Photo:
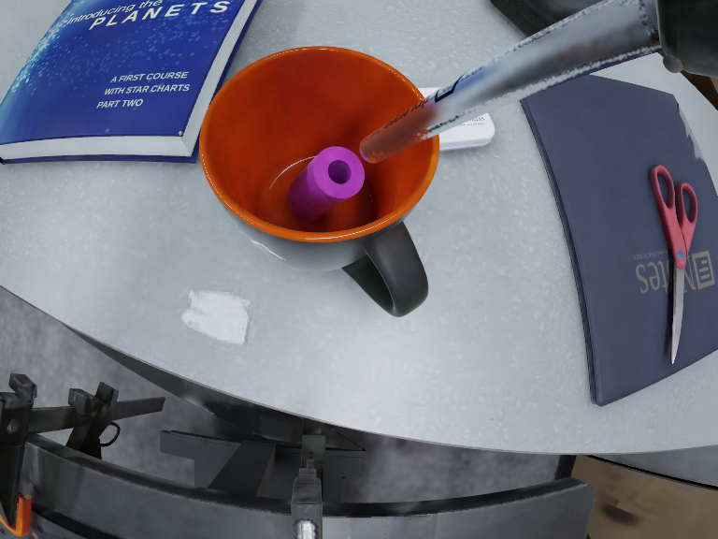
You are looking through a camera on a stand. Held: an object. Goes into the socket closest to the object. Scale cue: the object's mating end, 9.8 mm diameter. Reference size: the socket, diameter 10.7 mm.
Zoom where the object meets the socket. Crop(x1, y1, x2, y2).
crop(300, 80, 430, 210)
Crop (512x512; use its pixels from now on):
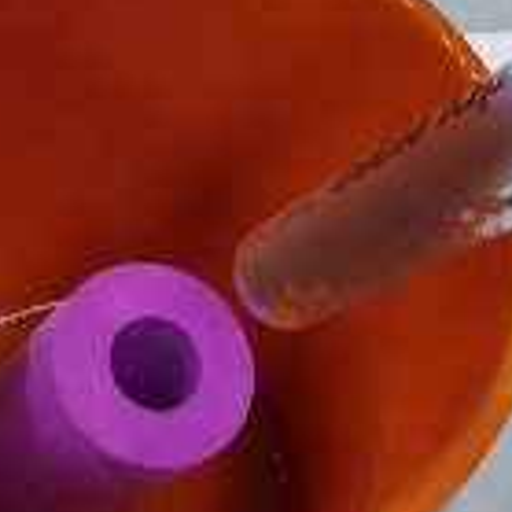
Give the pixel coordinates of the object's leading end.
(281, 278)
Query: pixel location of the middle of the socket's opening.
(156, 363)
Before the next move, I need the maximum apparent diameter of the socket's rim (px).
99
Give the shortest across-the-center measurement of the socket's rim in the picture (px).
88
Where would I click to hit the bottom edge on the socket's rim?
(155, 411)
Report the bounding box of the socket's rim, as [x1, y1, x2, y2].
[109, 316, 202, 411]
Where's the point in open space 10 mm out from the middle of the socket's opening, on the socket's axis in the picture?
(193, 336)
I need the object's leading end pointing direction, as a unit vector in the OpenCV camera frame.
[-0.37, -0.07, 0.93]
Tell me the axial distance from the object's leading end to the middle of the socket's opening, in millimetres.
28
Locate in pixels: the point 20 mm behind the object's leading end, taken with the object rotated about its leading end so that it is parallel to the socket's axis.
(400, 196)
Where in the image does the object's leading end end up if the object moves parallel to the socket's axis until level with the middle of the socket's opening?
(161, 364)
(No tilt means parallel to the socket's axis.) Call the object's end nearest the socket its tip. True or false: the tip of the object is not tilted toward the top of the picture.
False
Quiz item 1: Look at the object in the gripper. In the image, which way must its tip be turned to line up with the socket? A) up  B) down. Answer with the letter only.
B
